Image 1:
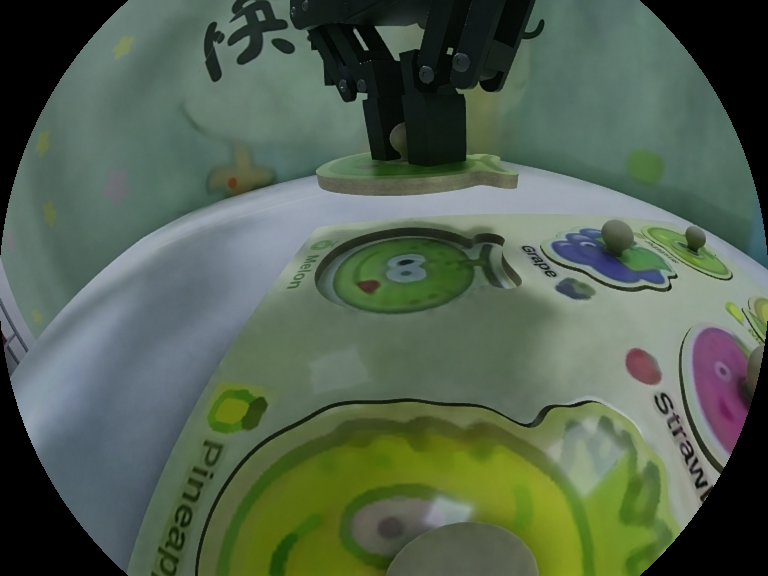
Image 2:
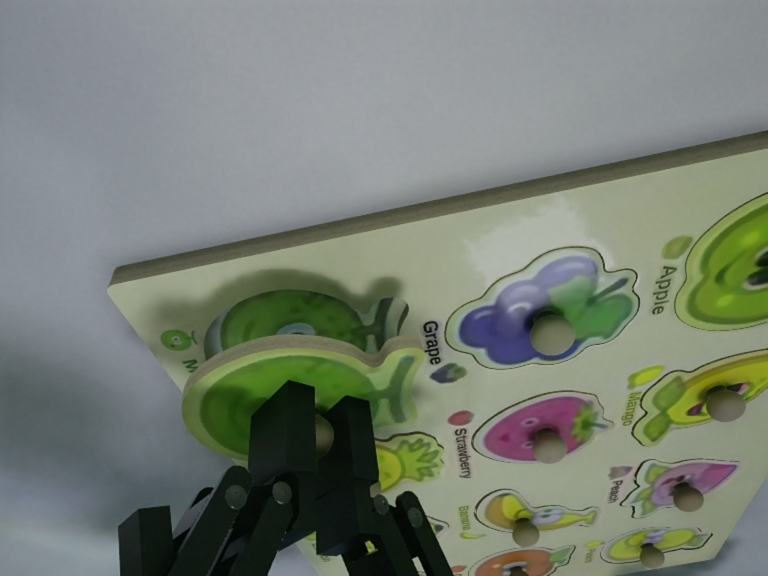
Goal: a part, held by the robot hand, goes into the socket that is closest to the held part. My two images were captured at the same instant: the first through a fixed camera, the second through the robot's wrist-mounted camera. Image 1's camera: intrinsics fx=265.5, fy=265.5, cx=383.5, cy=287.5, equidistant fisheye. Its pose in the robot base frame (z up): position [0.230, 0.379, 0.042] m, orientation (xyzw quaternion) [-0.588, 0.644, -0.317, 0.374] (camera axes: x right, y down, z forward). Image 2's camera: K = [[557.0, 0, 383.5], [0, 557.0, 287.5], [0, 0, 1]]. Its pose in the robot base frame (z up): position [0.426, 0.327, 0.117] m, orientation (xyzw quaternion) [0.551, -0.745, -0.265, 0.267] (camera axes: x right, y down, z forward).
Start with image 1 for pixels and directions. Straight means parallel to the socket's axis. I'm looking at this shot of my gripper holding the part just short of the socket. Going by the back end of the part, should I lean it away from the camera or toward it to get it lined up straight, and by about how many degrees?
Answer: Away from the camera, 4°
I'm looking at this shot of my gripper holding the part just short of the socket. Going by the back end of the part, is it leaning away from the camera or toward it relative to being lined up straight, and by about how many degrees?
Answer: Toward the camera, 4°
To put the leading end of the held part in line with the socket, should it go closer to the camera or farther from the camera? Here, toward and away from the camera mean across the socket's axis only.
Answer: closer
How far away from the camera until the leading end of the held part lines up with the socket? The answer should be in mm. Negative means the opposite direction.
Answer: -12.3
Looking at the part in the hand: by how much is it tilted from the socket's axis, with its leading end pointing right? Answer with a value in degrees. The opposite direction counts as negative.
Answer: -3
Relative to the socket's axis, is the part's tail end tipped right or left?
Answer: right
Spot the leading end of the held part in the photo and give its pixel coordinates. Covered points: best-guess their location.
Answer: (421, 170)
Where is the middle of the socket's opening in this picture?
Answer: (421, 255)
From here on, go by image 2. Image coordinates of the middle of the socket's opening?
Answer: (314, 351)
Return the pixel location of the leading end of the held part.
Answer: (313, 393)
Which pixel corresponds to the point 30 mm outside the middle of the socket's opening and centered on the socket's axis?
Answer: (316, 439)
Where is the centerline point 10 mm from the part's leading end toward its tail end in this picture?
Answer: (316, 428)
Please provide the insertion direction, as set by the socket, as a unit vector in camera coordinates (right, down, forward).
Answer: [-0.11, -0.69, 0.72]
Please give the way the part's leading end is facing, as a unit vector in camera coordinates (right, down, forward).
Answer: [-0.17, -0.73, 0.66]
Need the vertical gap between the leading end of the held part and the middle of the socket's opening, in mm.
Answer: 24.0
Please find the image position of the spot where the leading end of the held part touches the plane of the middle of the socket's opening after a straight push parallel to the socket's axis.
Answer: (312, 323)
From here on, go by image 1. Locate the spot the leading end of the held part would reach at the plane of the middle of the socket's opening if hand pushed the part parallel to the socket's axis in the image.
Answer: (425, 240)
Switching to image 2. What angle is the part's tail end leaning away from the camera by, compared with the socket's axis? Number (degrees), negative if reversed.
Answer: 4
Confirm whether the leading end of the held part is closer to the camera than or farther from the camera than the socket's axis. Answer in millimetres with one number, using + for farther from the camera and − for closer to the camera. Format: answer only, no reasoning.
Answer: -12.4
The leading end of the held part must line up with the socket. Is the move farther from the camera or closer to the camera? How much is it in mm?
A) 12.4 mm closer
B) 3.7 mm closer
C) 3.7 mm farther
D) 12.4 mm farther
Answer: D
